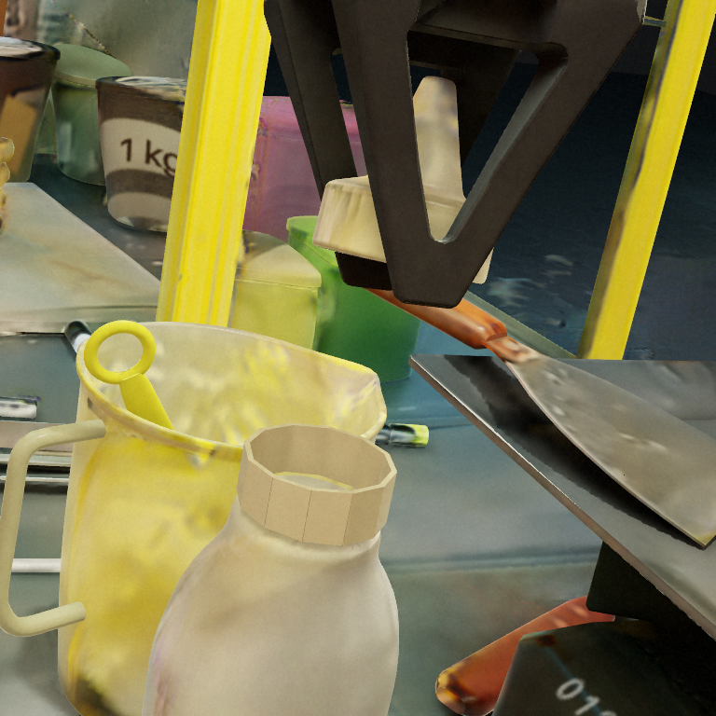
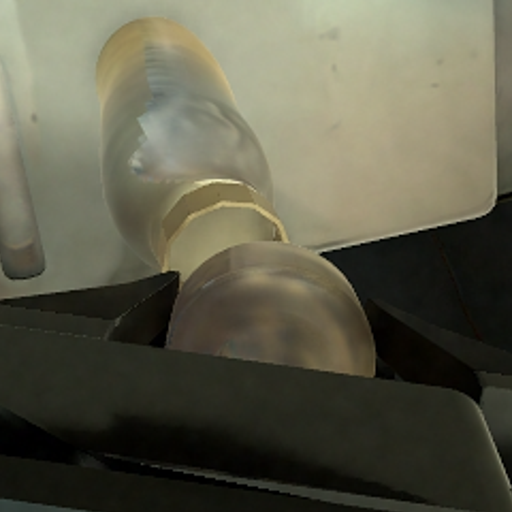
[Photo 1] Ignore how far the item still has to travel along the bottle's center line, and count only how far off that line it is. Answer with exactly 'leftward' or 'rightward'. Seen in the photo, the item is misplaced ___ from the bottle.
rightward
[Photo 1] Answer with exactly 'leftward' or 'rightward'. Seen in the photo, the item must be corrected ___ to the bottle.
leftward
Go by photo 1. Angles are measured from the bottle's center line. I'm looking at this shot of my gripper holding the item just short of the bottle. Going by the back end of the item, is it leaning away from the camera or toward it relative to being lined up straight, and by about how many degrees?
Away from the camera, 17°
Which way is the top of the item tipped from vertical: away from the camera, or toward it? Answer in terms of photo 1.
away
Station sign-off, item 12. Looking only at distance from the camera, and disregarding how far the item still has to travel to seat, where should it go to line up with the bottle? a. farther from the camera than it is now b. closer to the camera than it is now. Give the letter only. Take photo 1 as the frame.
b
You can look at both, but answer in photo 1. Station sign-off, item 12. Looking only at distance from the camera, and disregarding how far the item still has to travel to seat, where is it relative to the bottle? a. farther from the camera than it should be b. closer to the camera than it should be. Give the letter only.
a
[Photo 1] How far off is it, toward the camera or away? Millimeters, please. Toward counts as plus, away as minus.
-5.3 mm
